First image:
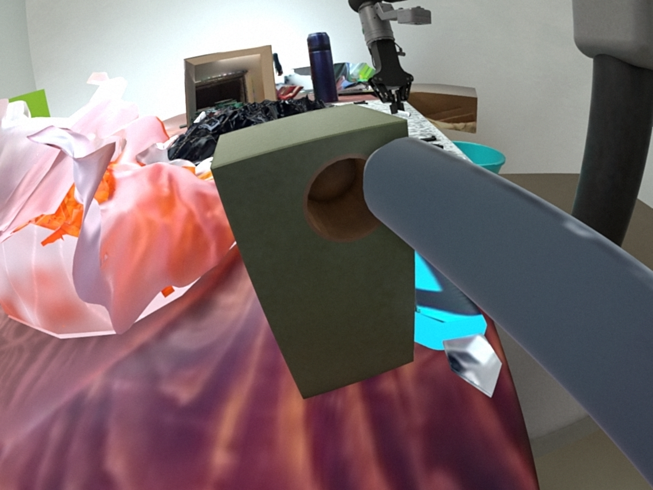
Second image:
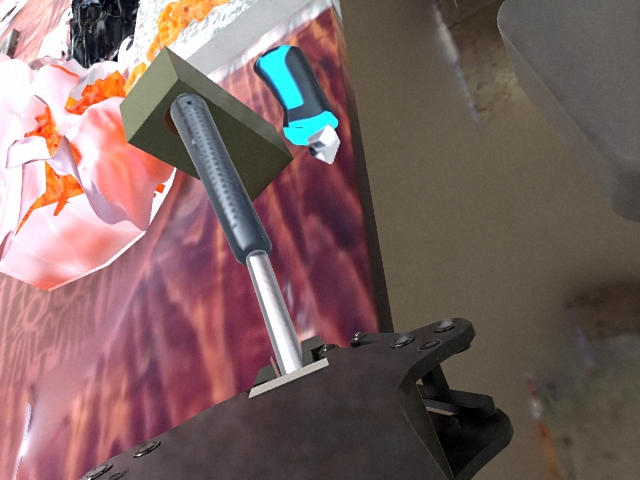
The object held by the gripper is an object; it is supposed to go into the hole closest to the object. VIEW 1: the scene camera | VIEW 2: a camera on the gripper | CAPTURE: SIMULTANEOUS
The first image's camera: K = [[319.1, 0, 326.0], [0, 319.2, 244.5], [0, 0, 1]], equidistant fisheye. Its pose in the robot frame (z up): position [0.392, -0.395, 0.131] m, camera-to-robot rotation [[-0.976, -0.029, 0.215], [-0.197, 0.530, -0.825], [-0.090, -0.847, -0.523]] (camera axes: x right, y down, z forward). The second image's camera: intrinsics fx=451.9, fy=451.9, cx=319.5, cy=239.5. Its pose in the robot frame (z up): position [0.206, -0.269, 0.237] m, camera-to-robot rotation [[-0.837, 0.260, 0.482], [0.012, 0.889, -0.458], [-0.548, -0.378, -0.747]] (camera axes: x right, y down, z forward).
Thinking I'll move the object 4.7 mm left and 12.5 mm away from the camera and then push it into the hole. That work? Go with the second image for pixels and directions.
Yes. It's already straight, so go ahead.
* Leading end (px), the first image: (386, 170)
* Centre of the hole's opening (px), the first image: (350, 200)
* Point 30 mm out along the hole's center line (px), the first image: (395, 253)
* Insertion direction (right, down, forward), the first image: [-0.26, -0.49, 0.83]
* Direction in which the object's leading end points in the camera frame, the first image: [-0.27, -0.47, 0.84]
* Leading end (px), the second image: (186, 103)
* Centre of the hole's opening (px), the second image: (184, 119)
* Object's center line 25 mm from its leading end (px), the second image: (194, 123)
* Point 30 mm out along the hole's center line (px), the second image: (193, 144)
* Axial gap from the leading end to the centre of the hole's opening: 3.3 mm
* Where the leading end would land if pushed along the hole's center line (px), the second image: (185, 101)
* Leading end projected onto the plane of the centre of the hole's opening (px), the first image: (382, 167)
